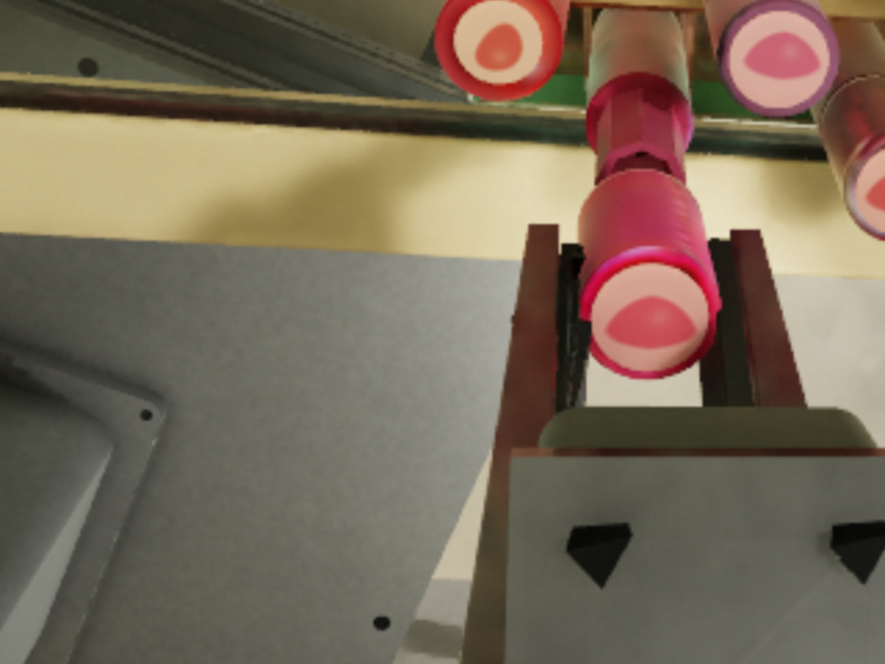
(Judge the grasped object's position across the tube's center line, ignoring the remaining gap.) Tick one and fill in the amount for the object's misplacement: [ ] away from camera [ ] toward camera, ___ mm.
Away from camera, 2.1 mm
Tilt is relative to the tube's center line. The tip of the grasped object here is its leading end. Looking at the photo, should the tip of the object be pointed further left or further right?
It should be pointed further right.
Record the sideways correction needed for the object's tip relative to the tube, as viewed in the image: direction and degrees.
Right, 1.7°
